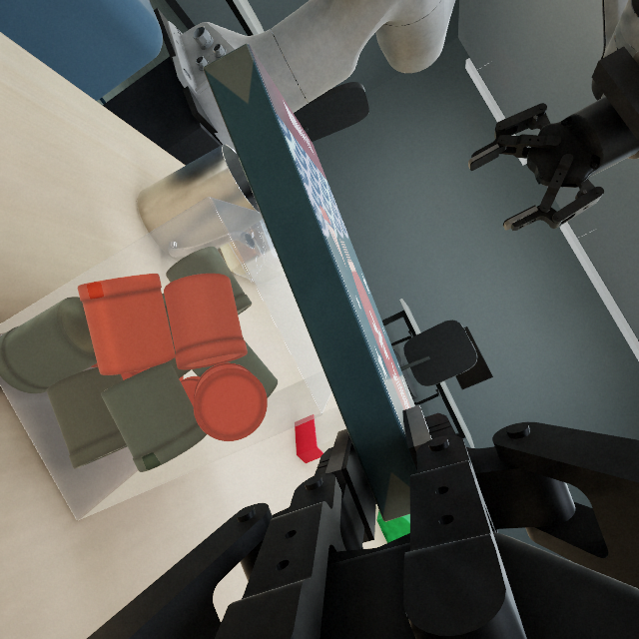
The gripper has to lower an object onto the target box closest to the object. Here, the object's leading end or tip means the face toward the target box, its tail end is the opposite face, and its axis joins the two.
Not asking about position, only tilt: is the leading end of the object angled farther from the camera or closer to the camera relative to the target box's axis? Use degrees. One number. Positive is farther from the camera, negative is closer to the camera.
-1

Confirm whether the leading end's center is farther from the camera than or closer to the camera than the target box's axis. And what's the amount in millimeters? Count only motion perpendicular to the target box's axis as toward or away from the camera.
Closer, 3.1 mm

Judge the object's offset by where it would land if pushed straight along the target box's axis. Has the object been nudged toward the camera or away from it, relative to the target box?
Toward it

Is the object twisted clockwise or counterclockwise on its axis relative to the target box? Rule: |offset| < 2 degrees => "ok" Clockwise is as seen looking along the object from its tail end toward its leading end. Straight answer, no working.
ok

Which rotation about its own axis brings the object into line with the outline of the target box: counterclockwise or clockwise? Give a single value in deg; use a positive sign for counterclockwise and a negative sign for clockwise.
2

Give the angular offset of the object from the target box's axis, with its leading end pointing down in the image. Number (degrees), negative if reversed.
-5

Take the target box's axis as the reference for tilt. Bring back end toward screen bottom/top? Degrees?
Toward screen top, 5°
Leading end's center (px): (321, 293)
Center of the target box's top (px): (294, 295)
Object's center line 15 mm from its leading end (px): (355, 280)
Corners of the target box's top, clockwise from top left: (207, 193), (276, 215), (349, 358), (323, 417)
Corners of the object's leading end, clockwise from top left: (200, 66), (284, 155), (387, 416), (384, 526)
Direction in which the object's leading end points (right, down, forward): [-0.91, 0.35, 0.20]
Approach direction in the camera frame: [-0.87, 0.43, 0.23]
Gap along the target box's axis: 11.4 mm
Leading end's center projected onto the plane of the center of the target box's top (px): (298, 305)
